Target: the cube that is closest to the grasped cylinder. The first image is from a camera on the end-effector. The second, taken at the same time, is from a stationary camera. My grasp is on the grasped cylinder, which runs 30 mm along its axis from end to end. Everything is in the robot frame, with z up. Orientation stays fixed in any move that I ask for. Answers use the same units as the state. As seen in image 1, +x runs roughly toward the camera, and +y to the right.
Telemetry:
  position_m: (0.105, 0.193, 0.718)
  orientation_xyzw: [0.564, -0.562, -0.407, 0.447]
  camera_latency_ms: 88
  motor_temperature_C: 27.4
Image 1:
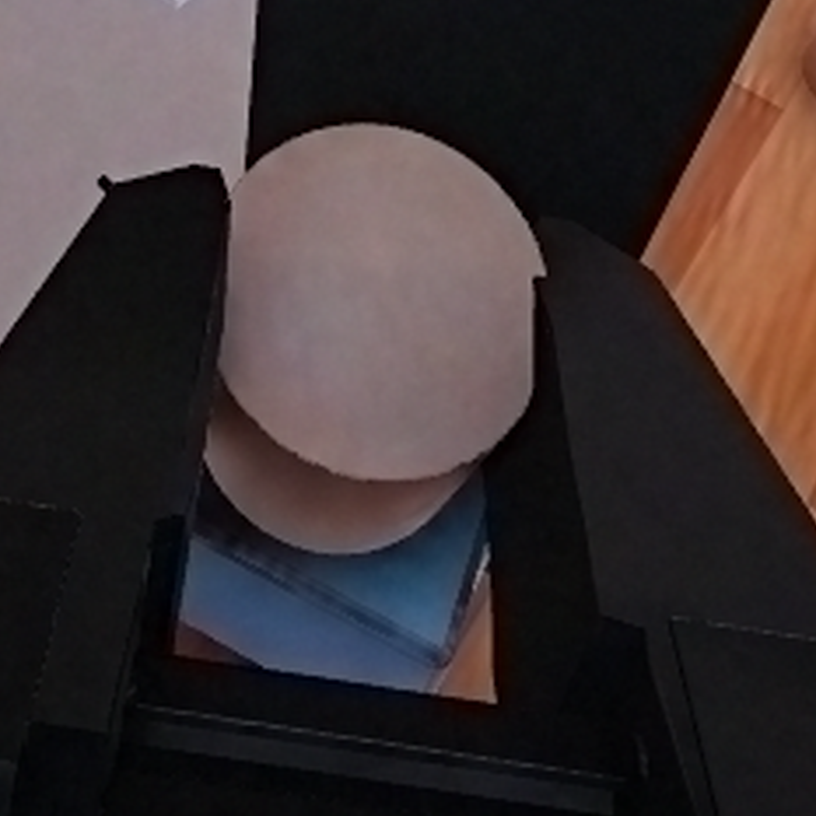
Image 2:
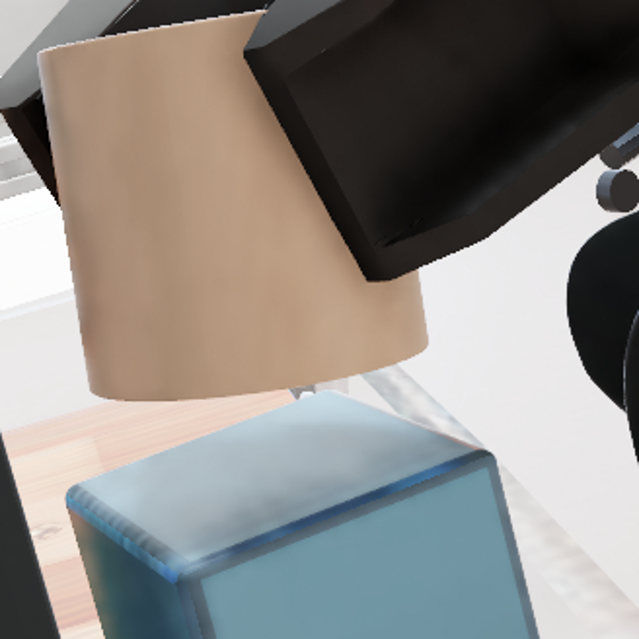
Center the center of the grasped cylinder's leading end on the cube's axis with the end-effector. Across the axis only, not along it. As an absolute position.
(0.106, 0.197, 0.718)
